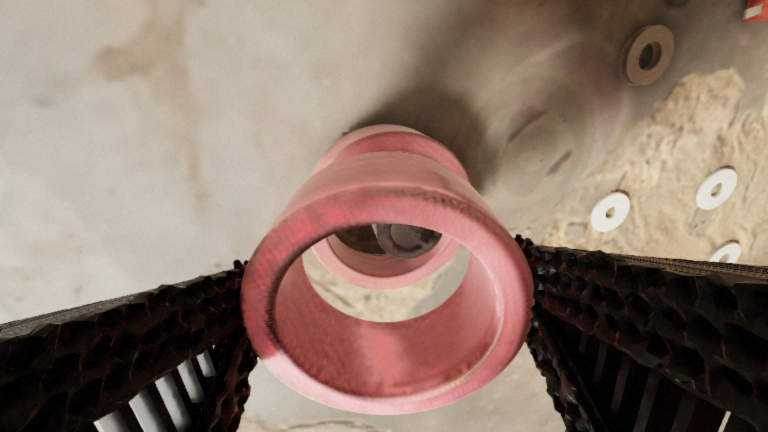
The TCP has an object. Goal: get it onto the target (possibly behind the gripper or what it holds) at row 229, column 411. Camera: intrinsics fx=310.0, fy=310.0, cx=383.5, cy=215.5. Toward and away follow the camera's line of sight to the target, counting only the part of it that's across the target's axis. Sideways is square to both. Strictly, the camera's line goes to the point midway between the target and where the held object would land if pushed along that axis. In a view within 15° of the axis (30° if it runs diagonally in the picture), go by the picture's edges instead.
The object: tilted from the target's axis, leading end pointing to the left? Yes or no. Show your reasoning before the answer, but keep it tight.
Leading end at (386, 257)
20 mm back along its center line: (387, 299)
If it were straight, that would be at (401, 296)
The difference has a component of 14.0 px to the left
At about 3.77 px/mm, that's 14.0 / 3.77 = 3.7 mm
Its back end leans asin(3.7 / 20) = 11° that way, so its leading end points to the right
Answer: no
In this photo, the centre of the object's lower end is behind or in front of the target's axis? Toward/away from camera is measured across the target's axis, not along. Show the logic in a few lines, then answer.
Leading end at (386, 257), target at (411, 229)
Gap along the axis ≈ 21.5 mm
Pushed straight on, it lands at (374, 229)
Its miss has a component of 17.5 px toward the viewer
Scale that way ≈ 2.23 px/mm
Offset = 17.5 / 2.23 = 7.8 mm
Answer: in front
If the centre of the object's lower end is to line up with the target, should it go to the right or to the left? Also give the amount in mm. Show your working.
Leading end at (386, 257), target at (411, 229)
Gap along the axis ≈ 21.5 mm
Pushed straight on, it lands at (374, 229)
Its miss has a component of 32.7 px to the left
Scale that way ≈ 2.56 px/mm
Offset = 32.7 / 2.56 = 12.8 mm
Answer: right, 12.8 mm
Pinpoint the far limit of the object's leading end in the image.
(425, 330)
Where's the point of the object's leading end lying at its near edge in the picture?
(333, 161)
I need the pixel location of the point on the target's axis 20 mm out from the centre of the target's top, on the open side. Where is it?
(428, 255)
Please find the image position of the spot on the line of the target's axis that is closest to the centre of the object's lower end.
(429, 257)
